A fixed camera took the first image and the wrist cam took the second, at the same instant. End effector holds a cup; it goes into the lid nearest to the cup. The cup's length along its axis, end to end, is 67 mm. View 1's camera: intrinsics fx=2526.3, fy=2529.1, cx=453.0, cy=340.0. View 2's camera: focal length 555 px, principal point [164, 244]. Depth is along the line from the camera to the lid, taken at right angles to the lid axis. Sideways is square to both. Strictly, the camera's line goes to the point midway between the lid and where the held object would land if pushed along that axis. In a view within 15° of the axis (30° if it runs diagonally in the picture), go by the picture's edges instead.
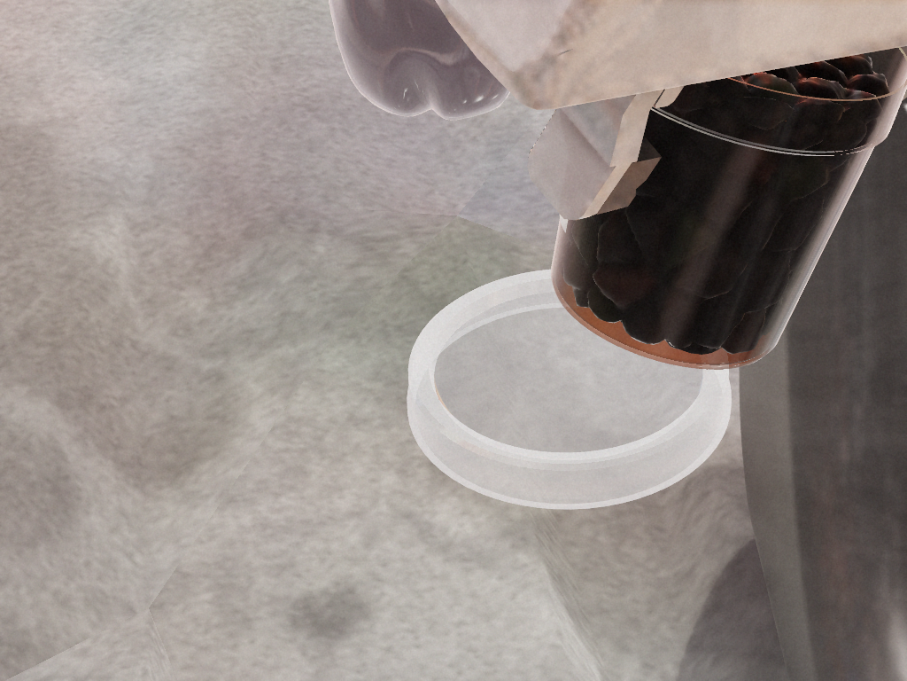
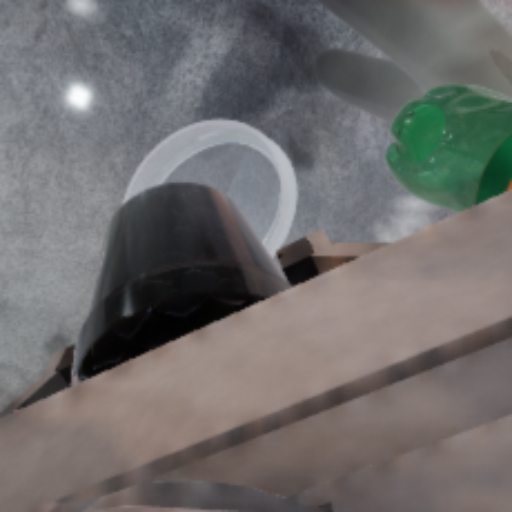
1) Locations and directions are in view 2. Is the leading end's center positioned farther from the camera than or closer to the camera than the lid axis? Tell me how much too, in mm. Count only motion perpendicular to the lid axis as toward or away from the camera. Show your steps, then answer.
View 2: leading end at [176, 245], lid at [220, 220]
View 1: leading end at [663, 307], lid at [568, 361]
Let g be the gap along the axis, d the offset away from view 2's camera, and s the offset downward in view 2
s ≈ 17.2 mm
In view 2 it looks -5.6 mm out along the axis: 0.63 g + 0.78 d - 0.05 s = -5.6
In view 1 it looks 20.6 mm across the axis (right is positive): -0.82 d + 0.57 s = 20.6
Solving: g = 8.8 mm, d = -13.2 mm
Answer: 13.2 mm closer

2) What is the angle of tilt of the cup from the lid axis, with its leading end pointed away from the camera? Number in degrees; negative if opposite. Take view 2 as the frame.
9

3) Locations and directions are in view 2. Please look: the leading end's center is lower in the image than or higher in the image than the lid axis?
lower

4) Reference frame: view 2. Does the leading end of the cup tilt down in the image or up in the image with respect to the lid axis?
up
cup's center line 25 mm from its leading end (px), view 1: [696, 206]
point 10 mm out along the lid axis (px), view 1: [567, 324]
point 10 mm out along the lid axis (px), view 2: [233, 232]
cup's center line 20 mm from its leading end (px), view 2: [183, 280]
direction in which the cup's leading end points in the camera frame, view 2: [-0.08, -0.55, 0.83]
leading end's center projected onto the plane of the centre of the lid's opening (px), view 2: [166, 234]
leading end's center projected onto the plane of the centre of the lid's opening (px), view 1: [662, 340]
